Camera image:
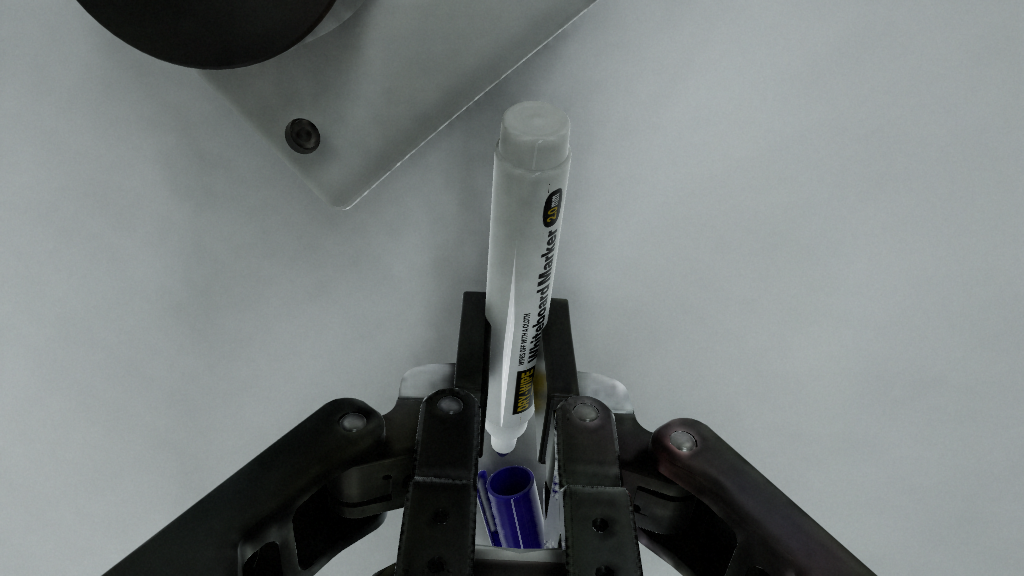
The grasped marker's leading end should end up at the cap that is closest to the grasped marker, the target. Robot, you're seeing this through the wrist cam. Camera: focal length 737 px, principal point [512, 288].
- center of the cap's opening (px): [510, 481]
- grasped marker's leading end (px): [502, 455]
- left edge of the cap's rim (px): [489, 486]
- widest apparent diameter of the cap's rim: 42 px
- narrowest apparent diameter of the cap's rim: 28 px
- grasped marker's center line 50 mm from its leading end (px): [512, 357]
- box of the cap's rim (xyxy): [490, 467, 530, 495]
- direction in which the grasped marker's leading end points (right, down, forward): [-0.06, 0.67, 0.74]
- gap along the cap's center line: 13 mm
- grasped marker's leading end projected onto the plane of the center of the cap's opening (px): [509, 487]
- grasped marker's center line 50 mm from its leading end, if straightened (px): [468, 313]

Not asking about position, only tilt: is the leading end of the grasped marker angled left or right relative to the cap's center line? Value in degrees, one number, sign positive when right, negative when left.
-9

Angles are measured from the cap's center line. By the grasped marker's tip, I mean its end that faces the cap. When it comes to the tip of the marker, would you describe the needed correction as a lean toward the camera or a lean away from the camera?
Toward

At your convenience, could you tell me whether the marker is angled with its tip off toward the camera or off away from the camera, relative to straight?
Away

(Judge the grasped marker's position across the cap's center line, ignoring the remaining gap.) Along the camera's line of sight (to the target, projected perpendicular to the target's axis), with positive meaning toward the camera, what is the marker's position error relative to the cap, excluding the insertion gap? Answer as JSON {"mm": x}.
{"mm": 3}

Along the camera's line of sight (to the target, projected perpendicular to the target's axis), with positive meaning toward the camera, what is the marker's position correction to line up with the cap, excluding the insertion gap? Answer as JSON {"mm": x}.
{"mm": -3}

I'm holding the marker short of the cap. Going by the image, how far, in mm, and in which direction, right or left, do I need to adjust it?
1 mm, right

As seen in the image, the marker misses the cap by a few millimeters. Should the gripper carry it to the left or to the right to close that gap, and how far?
To the right, 1 mm
